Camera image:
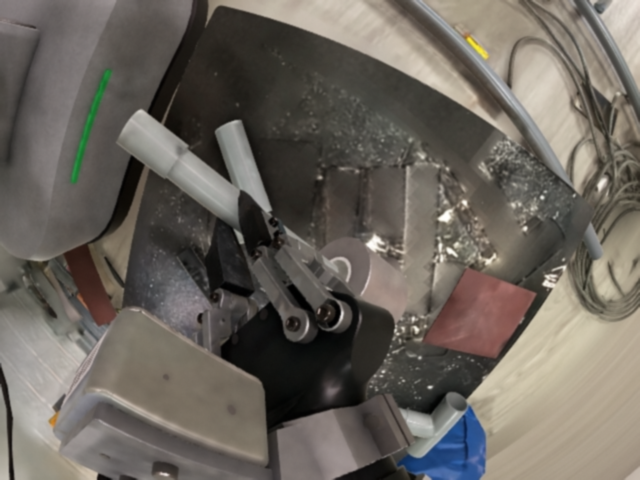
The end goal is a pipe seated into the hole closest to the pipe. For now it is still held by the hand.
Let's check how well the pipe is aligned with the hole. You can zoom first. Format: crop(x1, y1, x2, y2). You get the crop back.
crop(260, 240, 360, 340)
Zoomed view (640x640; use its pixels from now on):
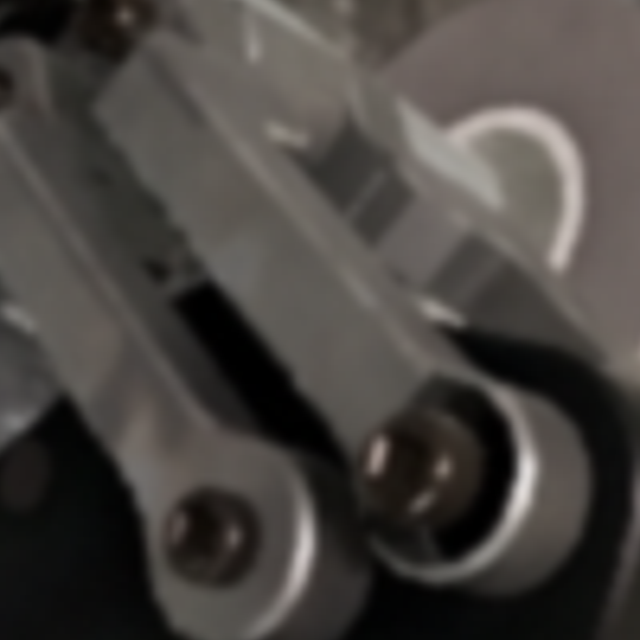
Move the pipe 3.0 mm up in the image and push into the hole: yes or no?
No. Swing the pipe's tail end 4 degrees down in the image and 9 degrees toward the camera, pivoting on its leading end. Then make that move, and slide it straight in.
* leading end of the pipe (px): (431, 241)
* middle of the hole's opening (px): (468, 232)
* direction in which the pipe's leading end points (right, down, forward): [0.70, 0.56, 0.45]
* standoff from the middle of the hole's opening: 3.9 mm
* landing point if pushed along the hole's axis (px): (453, 254)
